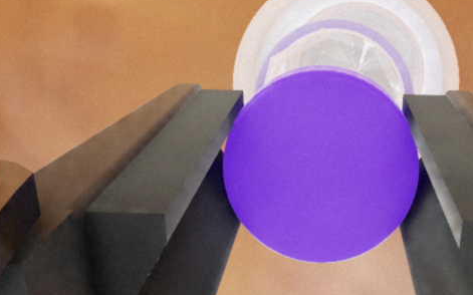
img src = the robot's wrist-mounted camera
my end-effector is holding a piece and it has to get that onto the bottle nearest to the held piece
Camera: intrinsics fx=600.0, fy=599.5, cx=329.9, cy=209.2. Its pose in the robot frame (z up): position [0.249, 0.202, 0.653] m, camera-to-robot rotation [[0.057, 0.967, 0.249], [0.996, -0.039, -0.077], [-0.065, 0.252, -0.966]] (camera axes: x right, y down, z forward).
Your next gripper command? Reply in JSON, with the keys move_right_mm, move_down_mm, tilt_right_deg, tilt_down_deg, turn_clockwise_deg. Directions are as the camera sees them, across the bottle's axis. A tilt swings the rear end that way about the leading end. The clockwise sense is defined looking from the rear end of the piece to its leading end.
{"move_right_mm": 1.3, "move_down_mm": -8.9, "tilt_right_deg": -4, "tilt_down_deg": 0, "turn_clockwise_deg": 0}

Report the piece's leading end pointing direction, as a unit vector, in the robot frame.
[-0.01, -0.06, -1.00]

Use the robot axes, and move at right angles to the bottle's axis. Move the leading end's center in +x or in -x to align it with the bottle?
-x

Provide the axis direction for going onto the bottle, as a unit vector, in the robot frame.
[0.00, 0.00, -1.00]
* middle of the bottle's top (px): (330, 106)
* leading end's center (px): (322, 159)
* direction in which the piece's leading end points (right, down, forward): [0.00, -0.26, 0.97]
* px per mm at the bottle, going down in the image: 5.6

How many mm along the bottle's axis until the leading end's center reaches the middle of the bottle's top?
Unclear when looking along the axis: roughly 0 to 8 mm. A side view would help.
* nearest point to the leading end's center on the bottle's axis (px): (329, 108)
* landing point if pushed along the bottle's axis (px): (323, 155)
